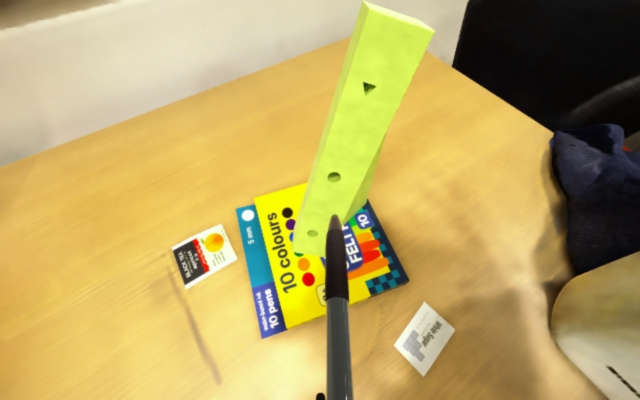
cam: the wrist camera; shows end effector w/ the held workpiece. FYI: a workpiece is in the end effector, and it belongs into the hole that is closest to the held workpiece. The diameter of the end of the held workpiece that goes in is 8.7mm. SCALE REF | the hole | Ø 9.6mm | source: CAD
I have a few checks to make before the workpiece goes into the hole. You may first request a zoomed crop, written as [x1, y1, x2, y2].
[280, 140, 400, 260]
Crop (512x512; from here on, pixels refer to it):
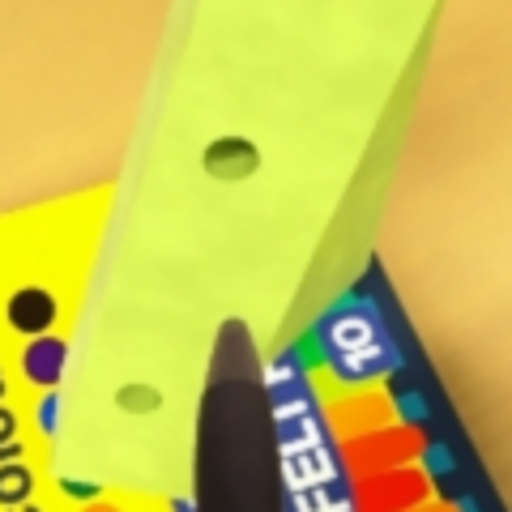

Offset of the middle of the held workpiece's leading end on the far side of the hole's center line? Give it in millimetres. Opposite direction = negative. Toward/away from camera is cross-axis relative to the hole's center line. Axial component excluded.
-3

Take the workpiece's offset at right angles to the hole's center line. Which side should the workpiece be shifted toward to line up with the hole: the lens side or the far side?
the far side

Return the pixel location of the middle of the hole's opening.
(230, 159)

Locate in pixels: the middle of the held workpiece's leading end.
(233, 326)

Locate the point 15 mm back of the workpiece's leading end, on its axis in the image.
(235, 409)

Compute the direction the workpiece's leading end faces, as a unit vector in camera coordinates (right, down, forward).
[0.02, -0.68, 0.74]

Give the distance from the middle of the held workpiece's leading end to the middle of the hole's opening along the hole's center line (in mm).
42 mm

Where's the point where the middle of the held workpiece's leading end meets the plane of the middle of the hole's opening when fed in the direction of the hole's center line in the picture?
(228, 145)
